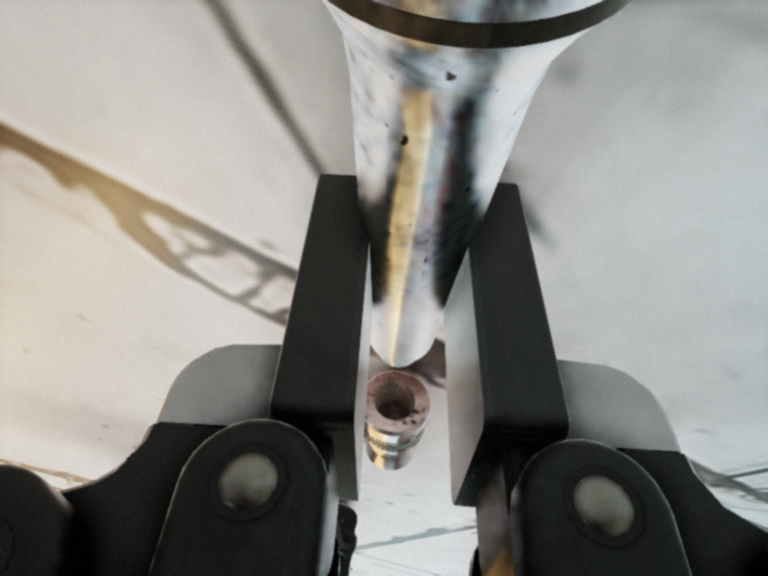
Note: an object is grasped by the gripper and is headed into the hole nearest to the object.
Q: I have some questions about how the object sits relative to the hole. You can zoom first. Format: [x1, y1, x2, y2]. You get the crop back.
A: [240, 200, 500, 460]
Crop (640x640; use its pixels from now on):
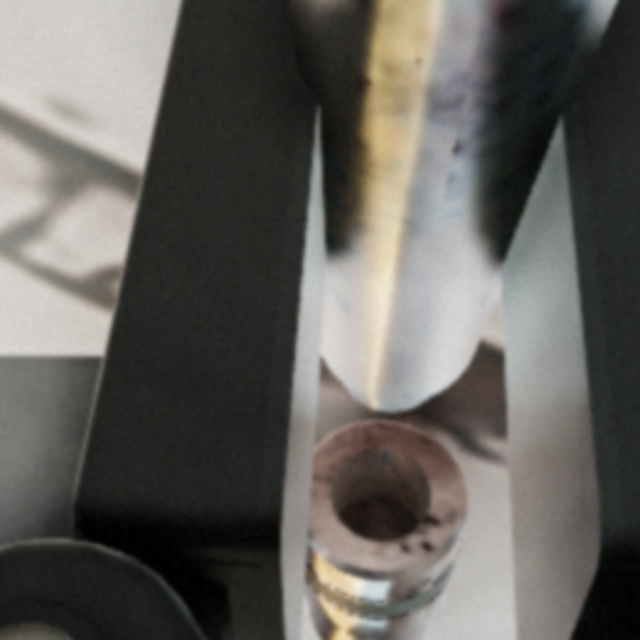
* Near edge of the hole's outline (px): [376, 541]
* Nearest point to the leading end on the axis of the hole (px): [394, 346]
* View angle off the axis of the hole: 25°
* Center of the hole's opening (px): [381, 493]
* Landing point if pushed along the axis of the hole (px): [378, 504]
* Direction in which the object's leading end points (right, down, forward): [-0.01, 0.36, 0.93]
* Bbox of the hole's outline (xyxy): [330, 448, 431, 541]
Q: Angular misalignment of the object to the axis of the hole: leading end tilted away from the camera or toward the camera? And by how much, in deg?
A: Away, 17°
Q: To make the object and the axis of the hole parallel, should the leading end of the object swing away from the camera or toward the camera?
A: Toward
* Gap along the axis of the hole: 35 mm
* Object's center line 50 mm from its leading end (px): [422, 159]
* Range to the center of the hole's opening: 15.6 cm
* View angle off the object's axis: 15°
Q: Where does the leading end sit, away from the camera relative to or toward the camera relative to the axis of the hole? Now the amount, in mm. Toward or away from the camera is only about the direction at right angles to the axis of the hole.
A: Toward, 1 mm
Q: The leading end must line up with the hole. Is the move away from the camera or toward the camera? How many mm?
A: Away, 1 mm
